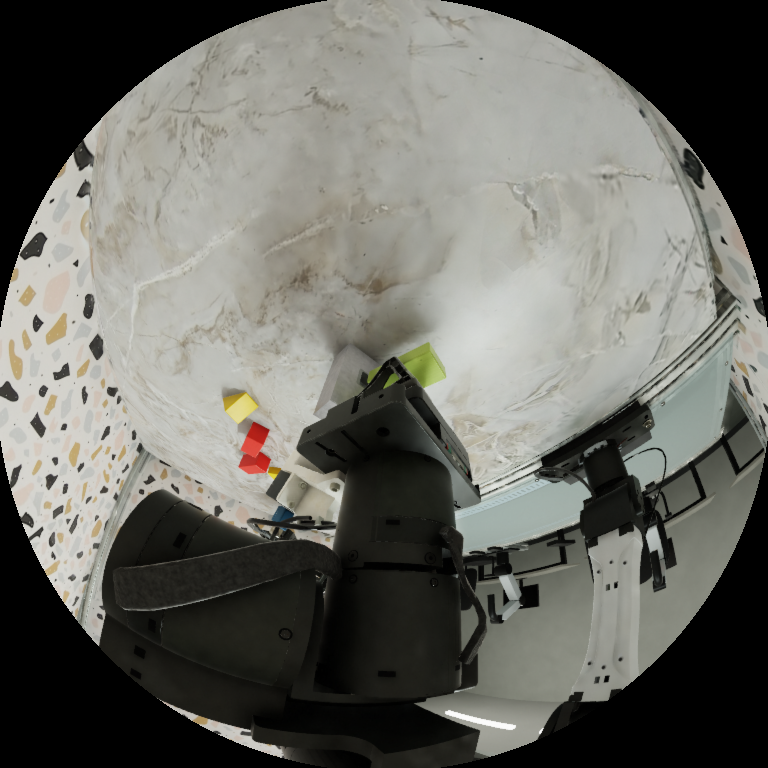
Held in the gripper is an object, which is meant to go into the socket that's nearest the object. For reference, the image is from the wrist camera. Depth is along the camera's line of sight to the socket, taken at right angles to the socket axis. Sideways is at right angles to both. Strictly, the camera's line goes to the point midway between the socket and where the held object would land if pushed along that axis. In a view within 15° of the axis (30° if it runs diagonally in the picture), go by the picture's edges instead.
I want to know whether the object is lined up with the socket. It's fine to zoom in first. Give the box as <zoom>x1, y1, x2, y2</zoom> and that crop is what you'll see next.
<zoom>320, 340, 440, 460</zoom>
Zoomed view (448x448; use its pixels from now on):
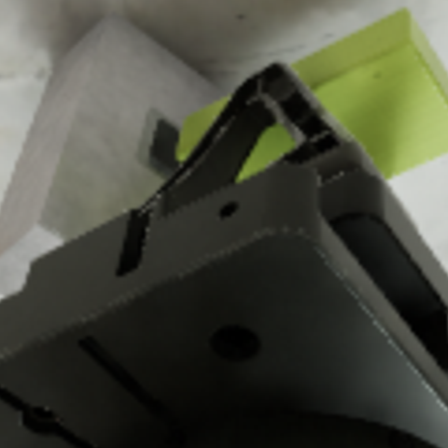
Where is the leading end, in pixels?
(214, 180)
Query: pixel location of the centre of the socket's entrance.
(202, 173)
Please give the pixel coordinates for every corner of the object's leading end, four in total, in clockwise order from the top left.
(182, 116), (252, 202), (246, 244), (172, 155)
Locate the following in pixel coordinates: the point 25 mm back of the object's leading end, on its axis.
(307, 136)
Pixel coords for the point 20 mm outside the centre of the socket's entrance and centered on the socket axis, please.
(259, 130)
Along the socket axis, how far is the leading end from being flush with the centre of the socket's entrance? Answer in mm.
5 mm
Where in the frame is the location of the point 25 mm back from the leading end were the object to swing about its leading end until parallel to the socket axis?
(289, 125)
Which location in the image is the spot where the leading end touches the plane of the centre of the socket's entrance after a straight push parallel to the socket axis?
(201, 190)
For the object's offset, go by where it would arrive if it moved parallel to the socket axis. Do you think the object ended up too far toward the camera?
Yes
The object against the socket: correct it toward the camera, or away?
away
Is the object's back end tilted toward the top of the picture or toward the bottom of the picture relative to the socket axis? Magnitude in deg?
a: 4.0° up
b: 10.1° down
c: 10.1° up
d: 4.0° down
b
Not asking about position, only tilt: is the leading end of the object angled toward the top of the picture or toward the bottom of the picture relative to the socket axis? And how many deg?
Up, 10.1°
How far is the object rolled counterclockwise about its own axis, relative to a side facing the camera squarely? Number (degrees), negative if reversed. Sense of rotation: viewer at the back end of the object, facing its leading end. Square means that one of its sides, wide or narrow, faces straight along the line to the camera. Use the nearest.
+30.7
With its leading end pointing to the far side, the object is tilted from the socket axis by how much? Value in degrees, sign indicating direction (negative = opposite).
-10.8
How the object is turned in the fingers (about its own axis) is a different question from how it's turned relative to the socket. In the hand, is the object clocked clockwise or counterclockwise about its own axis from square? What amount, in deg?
Counterclockwise, 0.2°
